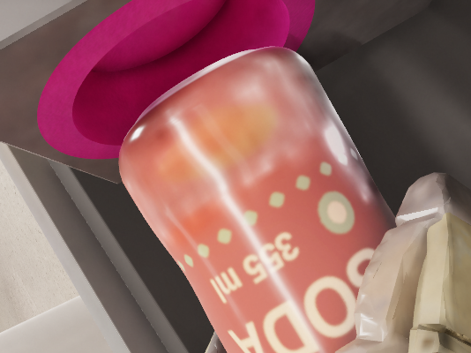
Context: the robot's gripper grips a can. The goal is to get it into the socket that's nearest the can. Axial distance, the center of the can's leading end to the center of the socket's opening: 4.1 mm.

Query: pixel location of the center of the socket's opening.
(188, 80)

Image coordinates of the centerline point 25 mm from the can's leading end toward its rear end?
(246, 172)

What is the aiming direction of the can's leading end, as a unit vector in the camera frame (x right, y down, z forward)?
[-0.52, -0.85, 0.08]

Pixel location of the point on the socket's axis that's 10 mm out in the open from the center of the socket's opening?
(205, 110)

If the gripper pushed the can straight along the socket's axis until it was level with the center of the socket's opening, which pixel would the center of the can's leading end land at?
(198, 93)

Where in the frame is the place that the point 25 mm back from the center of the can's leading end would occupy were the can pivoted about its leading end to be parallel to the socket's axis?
(244, 173)

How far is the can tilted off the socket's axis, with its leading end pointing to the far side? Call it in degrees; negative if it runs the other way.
0

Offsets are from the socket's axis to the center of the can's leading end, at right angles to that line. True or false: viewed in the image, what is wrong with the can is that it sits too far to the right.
True

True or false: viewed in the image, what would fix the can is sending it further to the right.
False

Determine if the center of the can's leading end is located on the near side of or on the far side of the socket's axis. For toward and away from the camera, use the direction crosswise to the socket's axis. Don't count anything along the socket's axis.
far side

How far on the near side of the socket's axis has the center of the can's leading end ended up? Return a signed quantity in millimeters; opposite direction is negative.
-10.6

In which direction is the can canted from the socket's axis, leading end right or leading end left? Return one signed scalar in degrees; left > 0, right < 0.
1

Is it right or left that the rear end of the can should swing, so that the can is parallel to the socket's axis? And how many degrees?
1 degree left

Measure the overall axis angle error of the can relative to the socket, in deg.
2
